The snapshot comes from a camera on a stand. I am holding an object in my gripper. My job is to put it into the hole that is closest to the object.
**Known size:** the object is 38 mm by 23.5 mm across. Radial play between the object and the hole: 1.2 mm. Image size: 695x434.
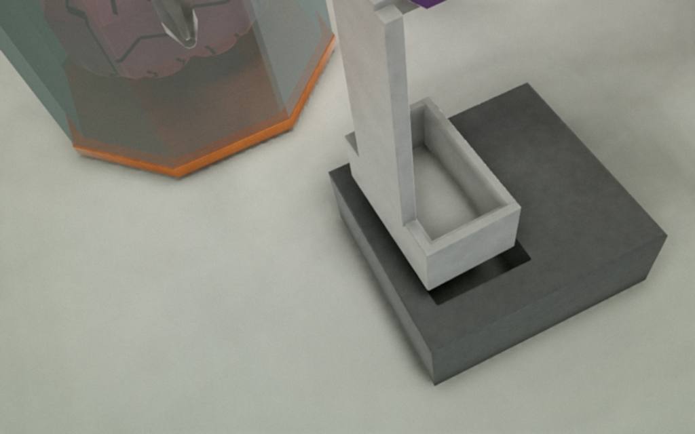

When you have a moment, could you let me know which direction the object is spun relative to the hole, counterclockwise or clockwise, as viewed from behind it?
Counterclockwise
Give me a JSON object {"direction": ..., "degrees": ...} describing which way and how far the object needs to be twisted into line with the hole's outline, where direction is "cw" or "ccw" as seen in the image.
{"direction": "cw", "degrees": 2}
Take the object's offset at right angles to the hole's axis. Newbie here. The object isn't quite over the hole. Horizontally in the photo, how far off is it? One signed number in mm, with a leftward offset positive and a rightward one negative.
+3.0 mm
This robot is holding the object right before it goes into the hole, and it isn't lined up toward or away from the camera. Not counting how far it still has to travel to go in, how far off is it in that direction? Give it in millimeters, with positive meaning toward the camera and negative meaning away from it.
+0.9 mm
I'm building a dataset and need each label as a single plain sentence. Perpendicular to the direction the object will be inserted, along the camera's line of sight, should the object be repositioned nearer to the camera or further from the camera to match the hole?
It should be repositioned further from the camera.
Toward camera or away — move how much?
0.9 mm away from the camera.
